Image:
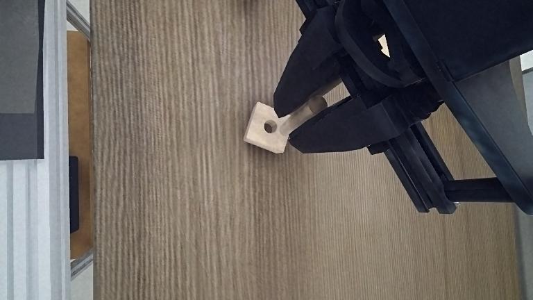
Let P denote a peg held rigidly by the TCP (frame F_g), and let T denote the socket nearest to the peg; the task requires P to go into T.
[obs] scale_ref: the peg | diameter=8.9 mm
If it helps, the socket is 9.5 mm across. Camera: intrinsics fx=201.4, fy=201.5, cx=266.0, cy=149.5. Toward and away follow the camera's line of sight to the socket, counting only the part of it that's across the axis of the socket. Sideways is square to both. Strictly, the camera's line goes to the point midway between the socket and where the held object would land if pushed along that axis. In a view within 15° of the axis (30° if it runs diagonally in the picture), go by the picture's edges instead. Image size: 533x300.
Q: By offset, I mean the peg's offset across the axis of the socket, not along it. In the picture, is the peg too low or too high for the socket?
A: It's too low in the picture.
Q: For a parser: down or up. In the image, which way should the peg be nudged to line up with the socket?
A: up
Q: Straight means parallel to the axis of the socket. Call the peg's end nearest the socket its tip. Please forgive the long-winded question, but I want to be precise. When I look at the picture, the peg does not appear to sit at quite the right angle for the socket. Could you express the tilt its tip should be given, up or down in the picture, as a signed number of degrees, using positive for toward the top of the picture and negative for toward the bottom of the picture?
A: +5.1°
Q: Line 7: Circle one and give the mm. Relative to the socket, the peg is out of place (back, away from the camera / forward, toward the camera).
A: Back, away from the camera, 1.6 mm
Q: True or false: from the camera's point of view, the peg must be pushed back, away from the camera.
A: False
